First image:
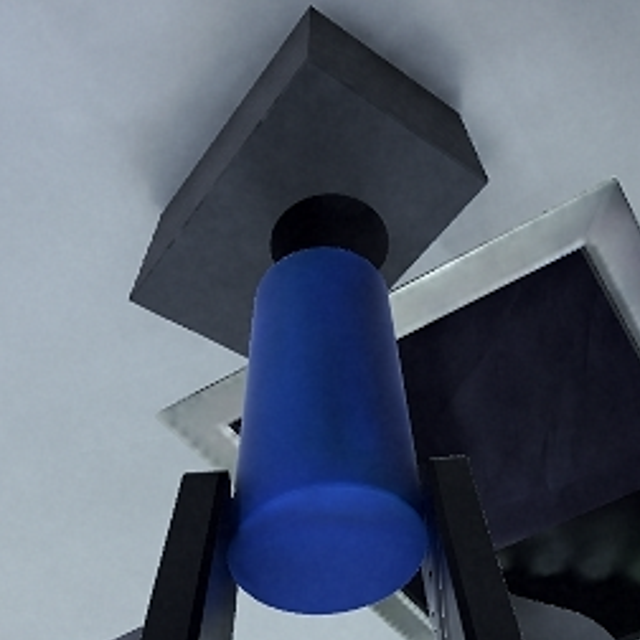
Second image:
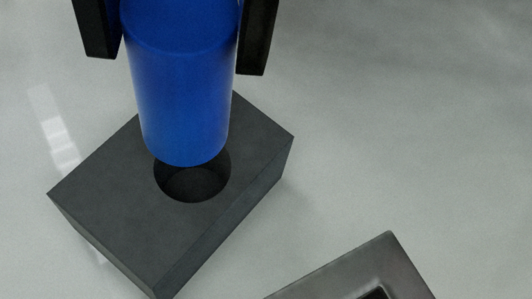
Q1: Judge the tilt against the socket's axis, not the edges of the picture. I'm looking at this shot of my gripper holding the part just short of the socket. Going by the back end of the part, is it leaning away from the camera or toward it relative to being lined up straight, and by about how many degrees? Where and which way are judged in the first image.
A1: Toward the camera, 2°

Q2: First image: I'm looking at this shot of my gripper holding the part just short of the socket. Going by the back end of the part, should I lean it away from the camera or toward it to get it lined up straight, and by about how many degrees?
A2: Away from the camera, 2°

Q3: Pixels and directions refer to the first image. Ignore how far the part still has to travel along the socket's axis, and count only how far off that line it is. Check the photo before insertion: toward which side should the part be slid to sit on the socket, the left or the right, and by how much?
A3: The right, 2.0 mm

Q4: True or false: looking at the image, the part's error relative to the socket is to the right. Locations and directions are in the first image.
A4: False

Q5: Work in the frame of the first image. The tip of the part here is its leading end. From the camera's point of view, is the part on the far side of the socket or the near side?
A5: The near side
